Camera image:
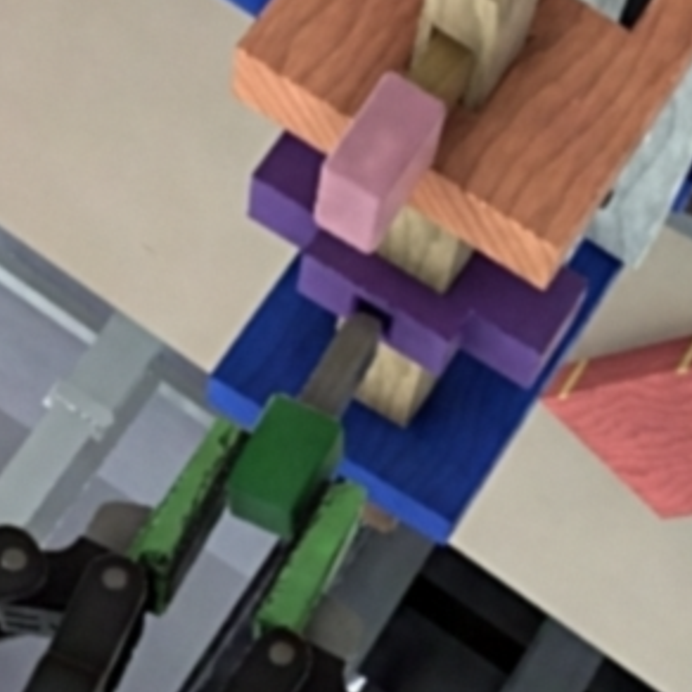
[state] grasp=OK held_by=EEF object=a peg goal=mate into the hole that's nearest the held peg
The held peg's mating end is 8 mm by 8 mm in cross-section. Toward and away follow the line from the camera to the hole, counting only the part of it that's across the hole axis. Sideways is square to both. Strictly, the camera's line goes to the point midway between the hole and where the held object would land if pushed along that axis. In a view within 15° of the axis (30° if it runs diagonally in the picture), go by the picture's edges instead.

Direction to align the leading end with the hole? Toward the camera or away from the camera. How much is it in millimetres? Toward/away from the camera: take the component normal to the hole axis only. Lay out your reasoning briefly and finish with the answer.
Leading end at [370, 321], hole at [372, 316]
Gap along the axis ≈ 3.4 mm
Pushed straight in, it lands at [378, 309]
Its miss has a component of 8.6 px toward the camera
Scale that way ≈ 1.99 px/mm
Offset = 8.6 / 1.99 = 4.3 mm
=> 4.3 mm away
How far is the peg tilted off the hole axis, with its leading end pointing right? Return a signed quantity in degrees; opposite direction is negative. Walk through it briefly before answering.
Leading end at [370, 321]
50 mm back along its center line: [262, 505]
If it were straight, that would be at [245, 501]
The difference has a component of 15.8 px right
At about 5.03 px/mm, that's 15.8 / 5.03 = 3.1 mm
Its tail end leans asin(3.1 / 50) = 4° that way, so its leading end points left
=> -4
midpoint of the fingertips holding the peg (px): [291, 466]
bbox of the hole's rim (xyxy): [351, 294, 393, 337]
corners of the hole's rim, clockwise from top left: [355, 294], [393, 318], [388, 337], [351, 314]
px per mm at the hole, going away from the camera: 2.0
